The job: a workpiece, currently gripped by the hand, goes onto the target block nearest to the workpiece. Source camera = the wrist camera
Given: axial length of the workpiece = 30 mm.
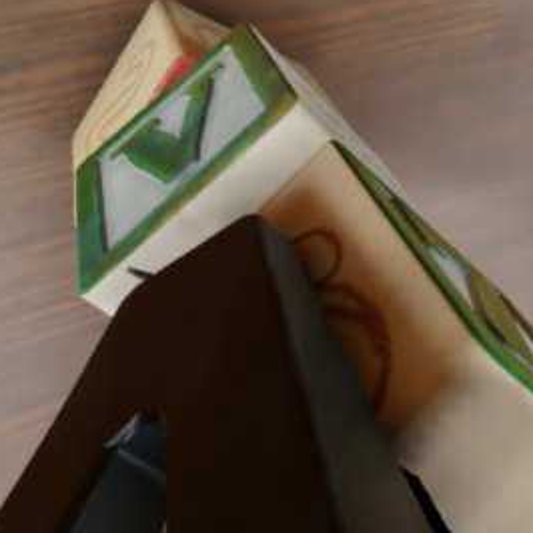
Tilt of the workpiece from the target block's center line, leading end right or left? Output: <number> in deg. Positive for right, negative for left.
-0.9
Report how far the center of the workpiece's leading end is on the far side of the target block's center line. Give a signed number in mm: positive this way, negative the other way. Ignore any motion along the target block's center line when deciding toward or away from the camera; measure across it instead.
-2
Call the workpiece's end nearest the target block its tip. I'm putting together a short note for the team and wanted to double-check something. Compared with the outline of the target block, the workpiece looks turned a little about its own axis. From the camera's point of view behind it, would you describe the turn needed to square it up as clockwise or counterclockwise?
Clockwise
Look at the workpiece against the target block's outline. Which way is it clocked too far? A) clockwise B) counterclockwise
B
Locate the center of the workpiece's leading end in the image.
x=314, y=335
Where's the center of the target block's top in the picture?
x=286, y=277
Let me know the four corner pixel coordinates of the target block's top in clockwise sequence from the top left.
x=75, y=299, x=298, y=99, x=458, y=260, x=276, y=432
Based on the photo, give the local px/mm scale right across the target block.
9.4
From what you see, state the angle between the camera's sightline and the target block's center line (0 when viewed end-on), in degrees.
37.1
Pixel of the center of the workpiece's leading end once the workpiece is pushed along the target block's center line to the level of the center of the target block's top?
x=282, y=259
